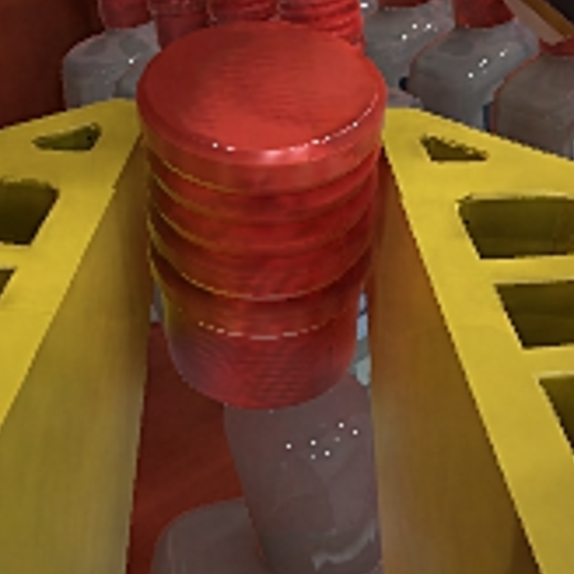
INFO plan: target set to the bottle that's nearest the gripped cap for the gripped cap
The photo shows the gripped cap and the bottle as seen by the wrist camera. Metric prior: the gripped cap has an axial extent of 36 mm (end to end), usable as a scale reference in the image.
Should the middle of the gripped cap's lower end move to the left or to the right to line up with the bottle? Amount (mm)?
2.3 mm right
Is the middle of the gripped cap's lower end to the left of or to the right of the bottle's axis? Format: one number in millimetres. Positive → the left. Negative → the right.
2.3
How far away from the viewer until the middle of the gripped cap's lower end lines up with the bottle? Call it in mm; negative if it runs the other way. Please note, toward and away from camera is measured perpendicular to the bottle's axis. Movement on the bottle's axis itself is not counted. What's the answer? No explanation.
4.1
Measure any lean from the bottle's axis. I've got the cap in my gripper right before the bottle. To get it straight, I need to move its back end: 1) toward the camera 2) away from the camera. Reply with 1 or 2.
2
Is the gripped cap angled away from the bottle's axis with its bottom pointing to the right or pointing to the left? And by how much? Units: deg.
7° left
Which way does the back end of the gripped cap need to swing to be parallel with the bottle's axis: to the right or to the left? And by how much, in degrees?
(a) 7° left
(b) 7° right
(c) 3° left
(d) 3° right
a
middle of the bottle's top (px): (295, 409)
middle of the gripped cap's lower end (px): (262, 340)
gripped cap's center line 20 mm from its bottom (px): (261, 214)
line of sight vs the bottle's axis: 43°
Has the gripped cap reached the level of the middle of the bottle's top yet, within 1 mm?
no
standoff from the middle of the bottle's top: 16.8 mm
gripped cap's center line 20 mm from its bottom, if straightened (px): (233, 198)
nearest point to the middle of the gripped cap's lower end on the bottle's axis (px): (277, 314)
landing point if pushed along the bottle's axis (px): (282, 434)
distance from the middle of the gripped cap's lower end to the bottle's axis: 4.7 mm
